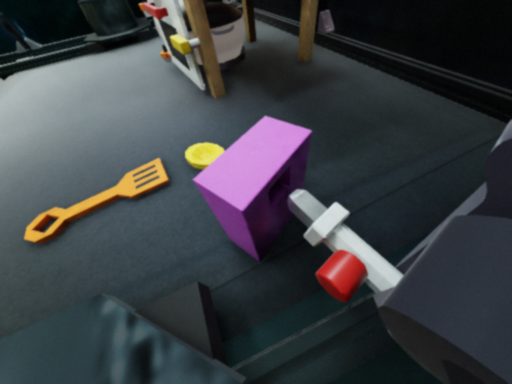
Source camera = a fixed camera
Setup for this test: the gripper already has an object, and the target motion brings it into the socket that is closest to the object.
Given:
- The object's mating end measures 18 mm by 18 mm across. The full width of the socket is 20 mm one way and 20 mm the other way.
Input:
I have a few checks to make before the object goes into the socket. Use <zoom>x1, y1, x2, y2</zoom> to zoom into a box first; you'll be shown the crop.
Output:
<zoom>260, 100, 460, 300</zoom>
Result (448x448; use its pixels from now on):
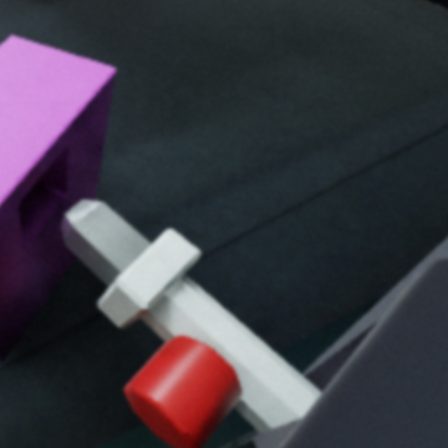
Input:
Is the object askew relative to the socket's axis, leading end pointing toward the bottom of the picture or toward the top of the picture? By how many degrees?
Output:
15° up
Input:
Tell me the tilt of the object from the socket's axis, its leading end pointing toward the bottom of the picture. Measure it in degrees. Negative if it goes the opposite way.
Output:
-15
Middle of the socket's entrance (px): (45, 199)
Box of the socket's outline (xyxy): [18, 142, 69, 251]
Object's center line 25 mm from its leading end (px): (156, 290)
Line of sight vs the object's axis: 77°
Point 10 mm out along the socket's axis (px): (83, 218)
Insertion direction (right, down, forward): [-0.79, -0.44, 0.43]
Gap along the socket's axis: 6.2 mm
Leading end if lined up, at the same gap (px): (68, 210)
